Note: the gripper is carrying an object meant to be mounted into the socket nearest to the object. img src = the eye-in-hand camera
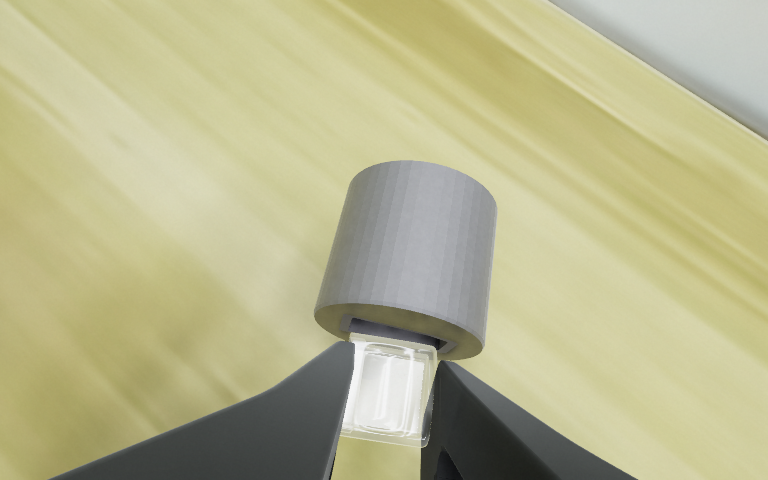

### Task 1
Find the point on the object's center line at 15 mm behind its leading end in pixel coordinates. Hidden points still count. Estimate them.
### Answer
(381, 430)
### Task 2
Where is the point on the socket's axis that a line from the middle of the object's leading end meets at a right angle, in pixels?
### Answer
(395, 344)
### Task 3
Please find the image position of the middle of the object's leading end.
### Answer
(393, 341)
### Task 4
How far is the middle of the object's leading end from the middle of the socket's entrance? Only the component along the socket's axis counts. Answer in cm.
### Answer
0.17 cm
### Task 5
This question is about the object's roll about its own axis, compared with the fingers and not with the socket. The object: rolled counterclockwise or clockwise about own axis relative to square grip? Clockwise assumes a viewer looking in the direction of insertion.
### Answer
counterclockwise
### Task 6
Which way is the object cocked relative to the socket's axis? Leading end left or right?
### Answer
left
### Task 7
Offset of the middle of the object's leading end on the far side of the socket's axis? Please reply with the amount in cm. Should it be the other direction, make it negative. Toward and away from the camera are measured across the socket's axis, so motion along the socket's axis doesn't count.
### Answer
-0.15
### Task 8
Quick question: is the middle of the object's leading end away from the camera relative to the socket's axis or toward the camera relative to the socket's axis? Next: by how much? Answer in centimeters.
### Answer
toward, 0.15 cm
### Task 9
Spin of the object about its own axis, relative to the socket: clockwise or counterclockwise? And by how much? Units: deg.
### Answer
counterclockwise, 7°
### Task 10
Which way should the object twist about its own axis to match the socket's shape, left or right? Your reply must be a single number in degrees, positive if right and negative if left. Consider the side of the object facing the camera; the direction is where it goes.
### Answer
7
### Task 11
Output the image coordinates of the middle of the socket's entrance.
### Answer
(396, 335)
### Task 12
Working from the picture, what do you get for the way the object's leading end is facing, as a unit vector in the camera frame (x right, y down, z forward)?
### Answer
[0.14, -0.89, 0.43]
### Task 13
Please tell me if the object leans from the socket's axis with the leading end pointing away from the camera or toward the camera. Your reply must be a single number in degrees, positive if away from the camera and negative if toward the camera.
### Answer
-2
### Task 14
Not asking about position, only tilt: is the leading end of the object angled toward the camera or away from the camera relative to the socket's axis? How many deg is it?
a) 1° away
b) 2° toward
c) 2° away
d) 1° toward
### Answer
b
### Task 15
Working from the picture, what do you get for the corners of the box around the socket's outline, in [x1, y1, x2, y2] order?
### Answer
[348, 318, 447, 350]
